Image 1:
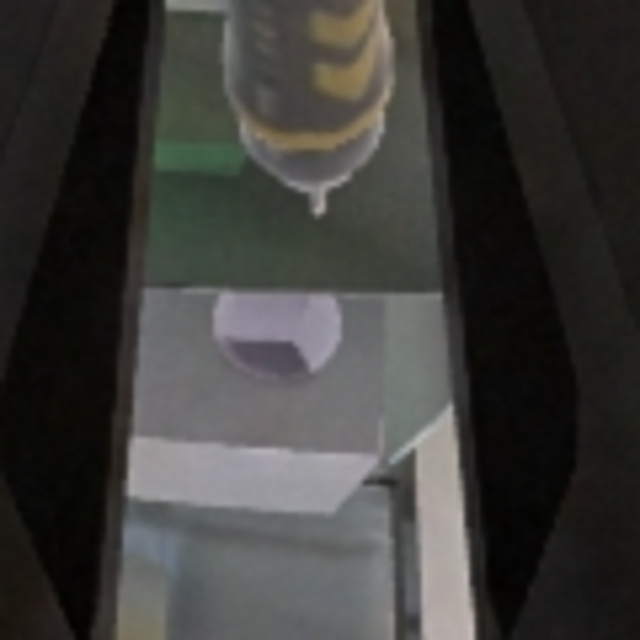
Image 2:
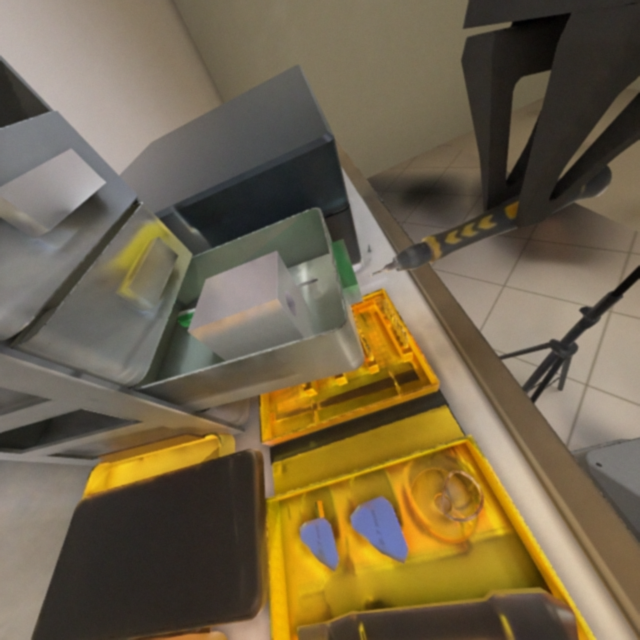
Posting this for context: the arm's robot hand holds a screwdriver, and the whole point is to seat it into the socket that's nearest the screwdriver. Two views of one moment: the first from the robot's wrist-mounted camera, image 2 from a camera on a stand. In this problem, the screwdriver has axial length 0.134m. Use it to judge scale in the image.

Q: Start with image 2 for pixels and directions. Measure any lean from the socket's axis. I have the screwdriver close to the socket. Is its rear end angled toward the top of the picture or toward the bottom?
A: Top

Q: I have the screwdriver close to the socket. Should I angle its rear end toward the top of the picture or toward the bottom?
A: Bottom

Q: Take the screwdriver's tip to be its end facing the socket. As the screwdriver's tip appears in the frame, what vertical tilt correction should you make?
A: Tip tilted up

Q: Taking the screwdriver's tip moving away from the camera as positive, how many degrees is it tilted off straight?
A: -7°

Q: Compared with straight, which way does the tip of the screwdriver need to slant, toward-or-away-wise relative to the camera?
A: Away from the camera

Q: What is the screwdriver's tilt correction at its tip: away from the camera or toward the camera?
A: The tip needs 7° away from the camera.
